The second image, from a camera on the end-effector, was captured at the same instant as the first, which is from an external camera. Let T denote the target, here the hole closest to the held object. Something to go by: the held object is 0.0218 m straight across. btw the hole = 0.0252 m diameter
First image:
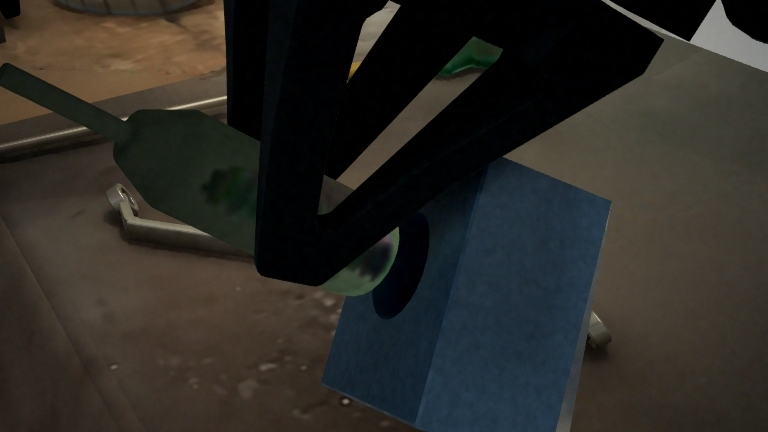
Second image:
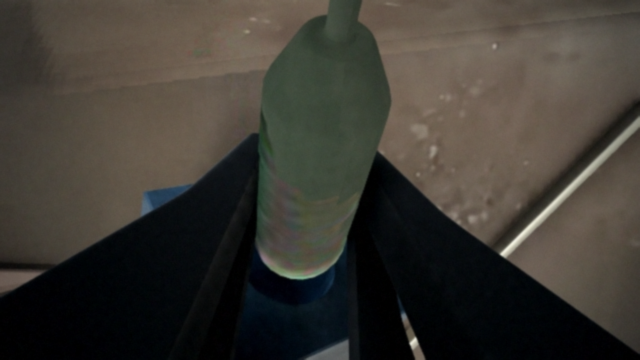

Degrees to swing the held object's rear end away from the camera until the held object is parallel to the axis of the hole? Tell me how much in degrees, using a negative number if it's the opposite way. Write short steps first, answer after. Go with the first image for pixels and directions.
If it were straight, the held object would be seen about 68° from end-on
It's seen about 53° from end-on
Its rear end leans 68 - 53 = 15° towards the camera, so its leading end points away from the camera
=> 15
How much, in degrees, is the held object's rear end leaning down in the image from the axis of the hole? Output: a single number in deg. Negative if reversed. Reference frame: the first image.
-6
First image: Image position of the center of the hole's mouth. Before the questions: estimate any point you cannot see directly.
[399, 264]
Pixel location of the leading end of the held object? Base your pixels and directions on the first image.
[367, 253]
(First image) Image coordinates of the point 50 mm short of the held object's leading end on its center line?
[172, 157]
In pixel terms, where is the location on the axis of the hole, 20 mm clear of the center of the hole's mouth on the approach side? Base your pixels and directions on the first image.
[318, 237]
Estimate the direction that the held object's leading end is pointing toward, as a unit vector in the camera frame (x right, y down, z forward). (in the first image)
[0.71, 0.38, 0.59]
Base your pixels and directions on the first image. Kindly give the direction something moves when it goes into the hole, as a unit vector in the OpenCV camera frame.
[0.87, 0.31, 0.38]
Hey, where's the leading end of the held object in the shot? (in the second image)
[297, 241]
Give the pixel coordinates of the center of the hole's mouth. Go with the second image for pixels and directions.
[288, 260]
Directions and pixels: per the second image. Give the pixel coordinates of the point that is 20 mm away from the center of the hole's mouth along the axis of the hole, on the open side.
[312, 208]
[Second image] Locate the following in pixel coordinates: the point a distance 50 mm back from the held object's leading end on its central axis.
[328, 87]
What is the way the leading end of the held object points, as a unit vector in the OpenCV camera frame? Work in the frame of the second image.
[-0.13, 0.58, 0.80]
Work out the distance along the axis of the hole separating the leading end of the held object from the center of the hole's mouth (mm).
8.0 mm
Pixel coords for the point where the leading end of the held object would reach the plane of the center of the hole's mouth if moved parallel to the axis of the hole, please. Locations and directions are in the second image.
[288, 260]
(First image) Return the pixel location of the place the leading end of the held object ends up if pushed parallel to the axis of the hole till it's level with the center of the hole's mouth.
[399, 263]
